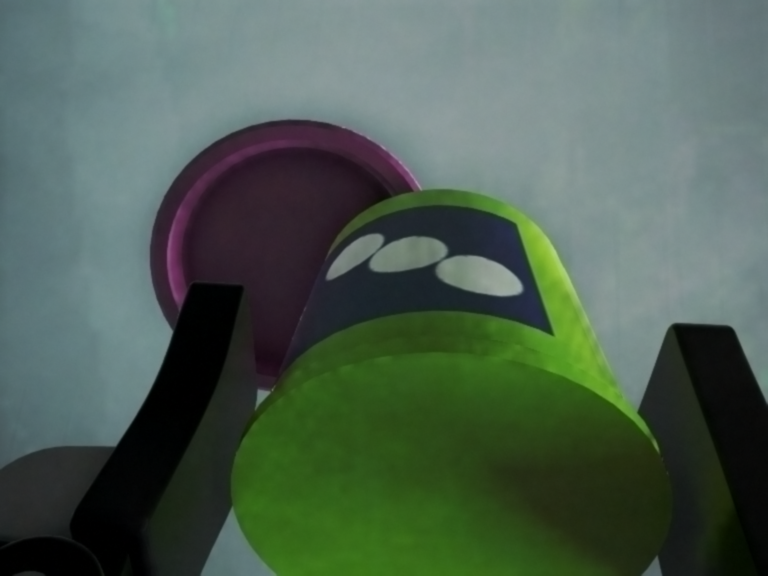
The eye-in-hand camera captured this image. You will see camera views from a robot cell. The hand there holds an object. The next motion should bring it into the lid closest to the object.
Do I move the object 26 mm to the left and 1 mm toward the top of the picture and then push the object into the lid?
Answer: Not yet. Tilt the object's tail end 20° toward the top of the picture, pivoting on its leading end. Then make that move, and push it straight in.
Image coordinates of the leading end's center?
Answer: (441, 286)
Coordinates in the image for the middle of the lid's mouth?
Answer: (291, 265)
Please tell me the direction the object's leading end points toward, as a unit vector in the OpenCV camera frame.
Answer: [0.09, -0.54, 0.83]
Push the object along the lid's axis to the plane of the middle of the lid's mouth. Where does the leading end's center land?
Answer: (441, 274)
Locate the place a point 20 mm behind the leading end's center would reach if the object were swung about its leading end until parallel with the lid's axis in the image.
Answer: (439, 319)
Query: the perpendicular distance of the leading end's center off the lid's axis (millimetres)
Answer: 26
